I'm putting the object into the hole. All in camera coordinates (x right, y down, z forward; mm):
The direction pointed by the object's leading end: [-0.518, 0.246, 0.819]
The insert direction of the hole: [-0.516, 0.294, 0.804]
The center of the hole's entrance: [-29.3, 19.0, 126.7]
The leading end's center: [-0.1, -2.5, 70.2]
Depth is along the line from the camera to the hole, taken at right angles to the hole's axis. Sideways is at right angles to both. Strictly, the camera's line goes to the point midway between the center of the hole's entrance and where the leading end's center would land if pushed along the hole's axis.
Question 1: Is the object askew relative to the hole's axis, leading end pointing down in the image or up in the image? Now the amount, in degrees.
2 degrees up
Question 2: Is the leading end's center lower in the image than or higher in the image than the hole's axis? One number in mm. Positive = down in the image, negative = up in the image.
-4.2
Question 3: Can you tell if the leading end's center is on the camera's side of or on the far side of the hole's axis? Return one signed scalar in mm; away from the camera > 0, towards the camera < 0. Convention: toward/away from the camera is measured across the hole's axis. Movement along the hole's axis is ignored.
-4.6
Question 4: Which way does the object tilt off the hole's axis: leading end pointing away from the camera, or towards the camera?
away
